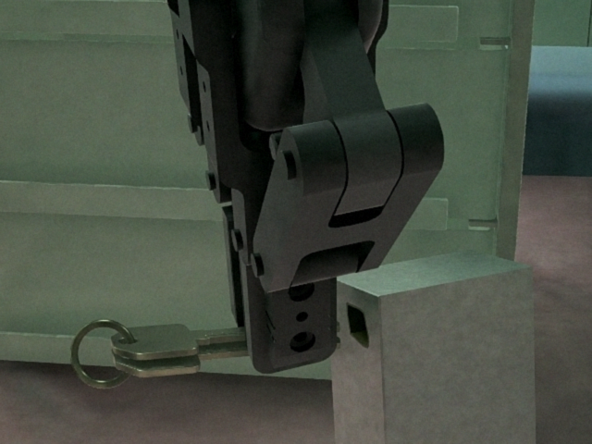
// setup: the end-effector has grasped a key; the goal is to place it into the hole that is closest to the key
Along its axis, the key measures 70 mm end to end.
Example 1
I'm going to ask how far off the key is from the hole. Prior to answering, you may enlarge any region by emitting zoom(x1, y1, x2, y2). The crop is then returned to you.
zoom(300, 280, 400, 380)
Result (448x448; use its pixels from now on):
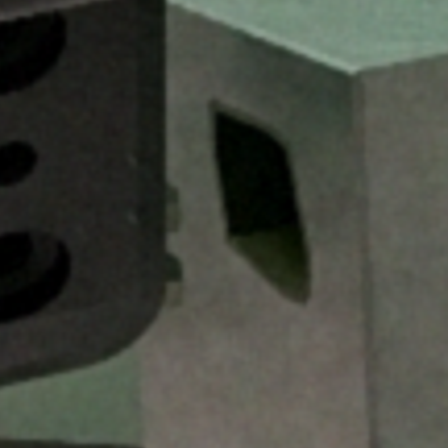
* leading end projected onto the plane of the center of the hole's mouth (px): (248, 225)
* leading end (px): (181, 239)
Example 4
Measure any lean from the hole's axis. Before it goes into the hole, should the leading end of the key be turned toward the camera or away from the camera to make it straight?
away
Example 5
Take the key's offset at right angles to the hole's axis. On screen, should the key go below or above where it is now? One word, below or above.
above
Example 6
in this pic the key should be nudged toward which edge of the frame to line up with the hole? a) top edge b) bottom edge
a
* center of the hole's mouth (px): (260, 202)
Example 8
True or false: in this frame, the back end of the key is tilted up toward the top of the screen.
True
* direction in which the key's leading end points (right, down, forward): [0.95, -0.04, 0.31]
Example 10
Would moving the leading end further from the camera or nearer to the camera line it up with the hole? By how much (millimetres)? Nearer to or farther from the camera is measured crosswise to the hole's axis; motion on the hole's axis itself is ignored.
2 mm nearer
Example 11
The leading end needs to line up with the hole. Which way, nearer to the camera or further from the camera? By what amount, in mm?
2 mm nearer
